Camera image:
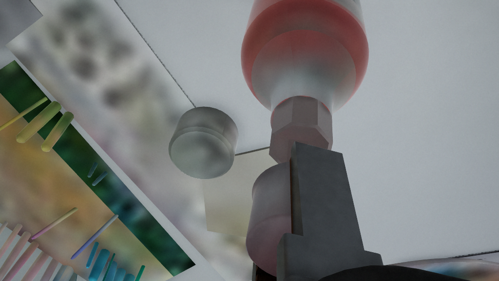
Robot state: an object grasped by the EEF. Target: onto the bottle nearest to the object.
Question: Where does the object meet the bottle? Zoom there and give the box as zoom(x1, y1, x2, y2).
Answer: zoom(190, 60, 390, 260)
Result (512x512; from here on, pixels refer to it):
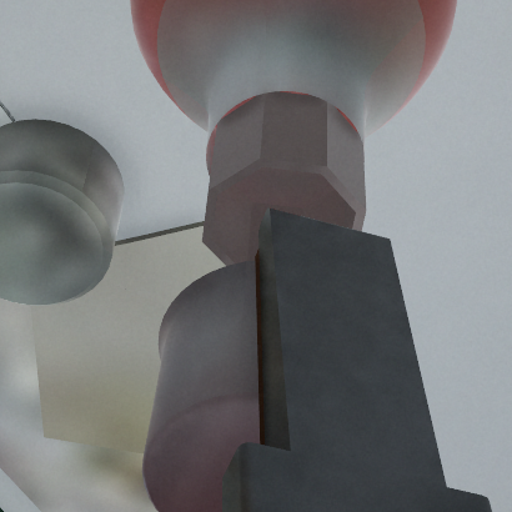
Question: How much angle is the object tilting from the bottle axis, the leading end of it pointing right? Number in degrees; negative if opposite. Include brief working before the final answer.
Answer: Leading end at [279, 354]
10 mm back along its center line: [274, 410]
If it were straight, that would be at [276, 410]
The difference has a component of 1.7 px left
At about 8.21 px/mm, that's 1.7 / 8.21 = 0.2 mm
Its tail end leans asin(0.2 / 10) = 1° that way, so its leading end points right
Final answer: 1
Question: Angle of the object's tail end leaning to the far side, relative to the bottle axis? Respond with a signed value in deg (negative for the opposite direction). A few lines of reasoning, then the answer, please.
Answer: If it were straight, the object would be seen about 43° from end-on
It's seen about 44° from end-on
Its tail end leans 44 - 43 = 1° to the far side, so its leading end points to the near side
Final answer: 1
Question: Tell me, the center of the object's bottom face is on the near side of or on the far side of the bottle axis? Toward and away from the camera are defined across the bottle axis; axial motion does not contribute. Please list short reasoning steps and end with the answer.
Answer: Leading end at [279, 354], bottle at [281, 226]
Gap along the axis ≈ 25.0 mm
Pushed straight on, it lands at [284, 235]
Its miss has a component of 9.4 px to the far side
Scale that way ≈ 5.43 px/mm
Offset = 9.4 / 5.43 = 1.7 mm
Final answer: Far side
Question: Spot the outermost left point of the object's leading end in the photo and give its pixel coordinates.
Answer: [158, 345]
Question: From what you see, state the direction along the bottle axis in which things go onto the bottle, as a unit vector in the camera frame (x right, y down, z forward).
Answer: [0.12, -0.59, 0.80]
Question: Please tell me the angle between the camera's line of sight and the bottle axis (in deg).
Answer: 37°
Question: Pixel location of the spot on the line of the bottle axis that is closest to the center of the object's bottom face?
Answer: [276, 344]
